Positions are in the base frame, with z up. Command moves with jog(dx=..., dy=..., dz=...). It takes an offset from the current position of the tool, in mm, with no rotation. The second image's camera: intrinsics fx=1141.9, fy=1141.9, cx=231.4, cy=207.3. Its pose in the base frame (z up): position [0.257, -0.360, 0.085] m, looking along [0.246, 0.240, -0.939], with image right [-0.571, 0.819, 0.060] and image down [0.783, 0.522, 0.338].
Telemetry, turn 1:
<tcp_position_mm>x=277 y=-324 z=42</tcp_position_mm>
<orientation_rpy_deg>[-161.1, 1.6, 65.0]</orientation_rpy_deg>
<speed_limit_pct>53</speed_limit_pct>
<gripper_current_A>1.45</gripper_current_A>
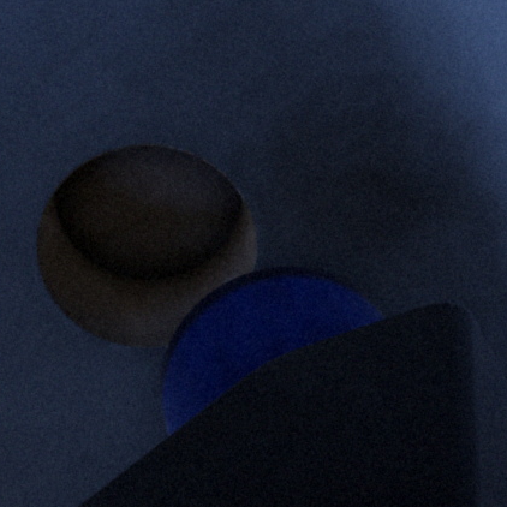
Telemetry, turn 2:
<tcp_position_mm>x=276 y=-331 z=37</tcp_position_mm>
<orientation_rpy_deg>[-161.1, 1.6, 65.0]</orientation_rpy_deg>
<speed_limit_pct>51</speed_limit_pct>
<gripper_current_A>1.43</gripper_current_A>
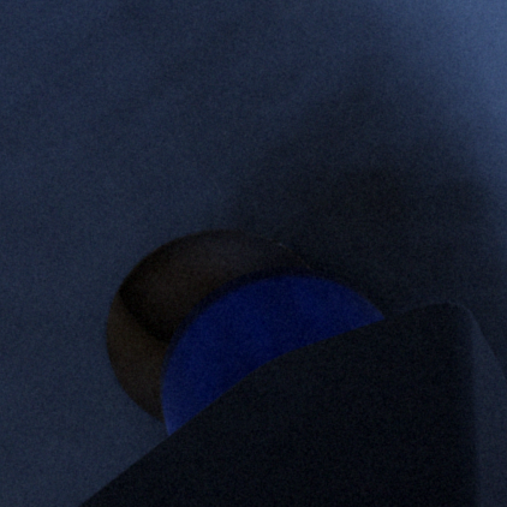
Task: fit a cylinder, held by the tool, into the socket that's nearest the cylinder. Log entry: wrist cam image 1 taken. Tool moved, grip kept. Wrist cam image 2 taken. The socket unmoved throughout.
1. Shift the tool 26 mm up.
jog(dx=0, dy=0, dz=26)
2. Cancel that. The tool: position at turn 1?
x=277 y=-324 z=42
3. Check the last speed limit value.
51%
